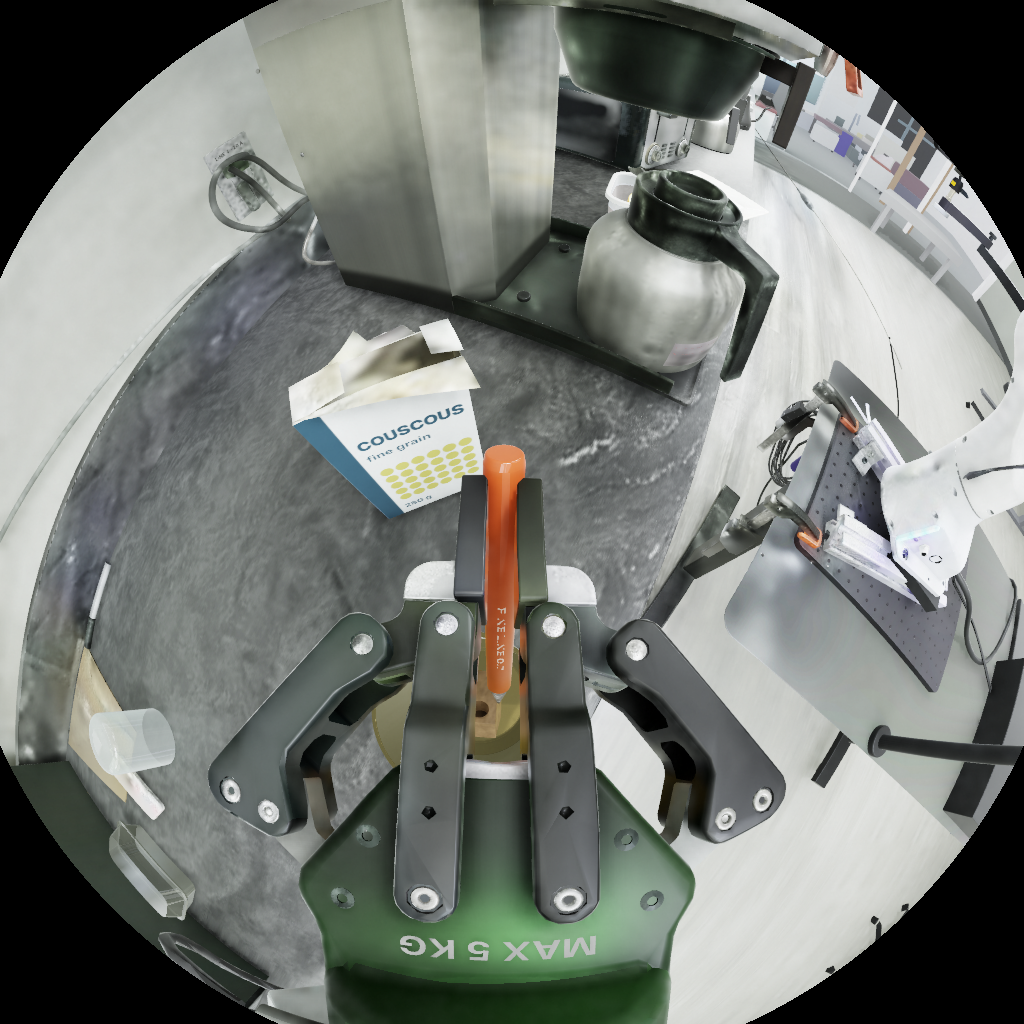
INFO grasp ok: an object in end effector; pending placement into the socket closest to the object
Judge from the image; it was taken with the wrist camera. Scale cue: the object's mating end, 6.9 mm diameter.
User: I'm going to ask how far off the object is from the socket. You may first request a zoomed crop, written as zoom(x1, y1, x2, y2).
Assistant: zoom(450, 650, 560, 760)
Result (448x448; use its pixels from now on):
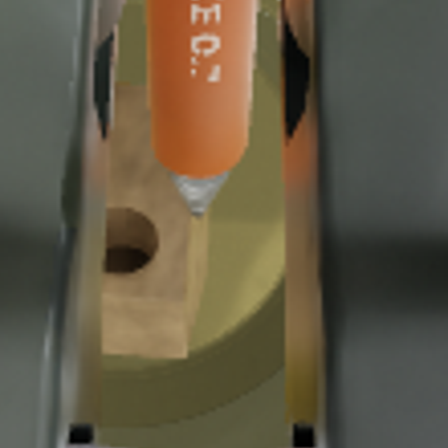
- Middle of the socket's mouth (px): (118, 240)
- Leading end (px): (197, 214)
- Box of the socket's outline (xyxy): [77, 206, 158, 274]
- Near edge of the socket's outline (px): (118, 274)
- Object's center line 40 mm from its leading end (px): (199, 65)
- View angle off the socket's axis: 30°
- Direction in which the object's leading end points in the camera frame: [-0.03, 0.81, 0.59]
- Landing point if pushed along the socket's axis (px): (196, 292)
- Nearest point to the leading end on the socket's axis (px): (112, 159)

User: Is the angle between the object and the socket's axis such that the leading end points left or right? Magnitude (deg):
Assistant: 0°

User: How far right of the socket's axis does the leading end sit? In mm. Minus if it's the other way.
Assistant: 11

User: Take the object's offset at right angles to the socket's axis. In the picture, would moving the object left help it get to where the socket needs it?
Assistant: Yes

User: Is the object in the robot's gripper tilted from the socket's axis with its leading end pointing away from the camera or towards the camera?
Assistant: Away

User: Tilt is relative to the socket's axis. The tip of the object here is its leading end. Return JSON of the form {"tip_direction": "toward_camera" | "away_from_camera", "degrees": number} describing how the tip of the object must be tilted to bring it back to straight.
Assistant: {"tip_direction": "toward_camera", "degrees": 5}

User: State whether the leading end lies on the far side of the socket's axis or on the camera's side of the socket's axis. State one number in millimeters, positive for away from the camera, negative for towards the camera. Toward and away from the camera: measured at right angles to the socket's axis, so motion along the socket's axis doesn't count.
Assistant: -9
